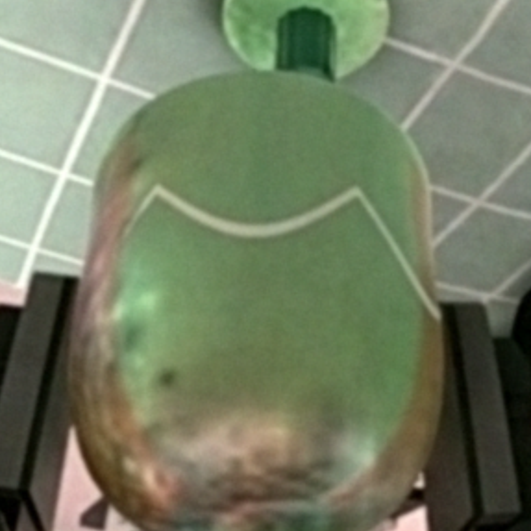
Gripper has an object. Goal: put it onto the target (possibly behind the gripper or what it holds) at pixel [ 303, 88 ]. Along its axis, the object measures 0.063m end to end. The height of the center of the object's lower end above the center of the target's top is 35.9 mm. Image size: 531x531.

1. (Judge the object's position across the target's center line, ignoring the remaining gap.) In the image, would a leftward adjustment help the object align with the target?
No
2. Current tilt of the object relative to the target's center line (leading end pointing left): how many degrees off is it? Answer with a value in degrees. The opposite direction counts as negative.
2
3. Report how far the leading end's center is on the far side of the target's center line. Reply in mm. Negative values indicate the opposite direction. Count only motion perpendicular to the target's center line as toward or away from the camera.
-4
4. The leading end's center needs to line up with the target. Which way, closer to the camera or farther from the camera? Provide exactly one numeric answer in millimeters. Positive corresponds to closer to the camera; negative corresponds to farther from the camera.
-4
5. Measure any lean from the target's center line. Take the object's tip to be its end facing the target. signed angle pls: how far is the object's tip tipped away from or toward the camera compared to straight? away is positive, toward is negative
+13°
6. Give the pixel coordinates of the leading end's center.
(260, 211)
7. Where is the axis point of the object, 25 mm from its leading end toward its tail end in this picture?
(258, 313)
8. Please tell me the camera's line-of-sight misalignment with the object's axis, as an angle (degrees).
40
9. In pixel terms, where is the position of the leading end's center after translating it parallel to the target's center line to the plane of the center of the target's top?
(270, 72)
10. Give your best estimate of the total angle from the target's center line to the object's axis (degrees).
14
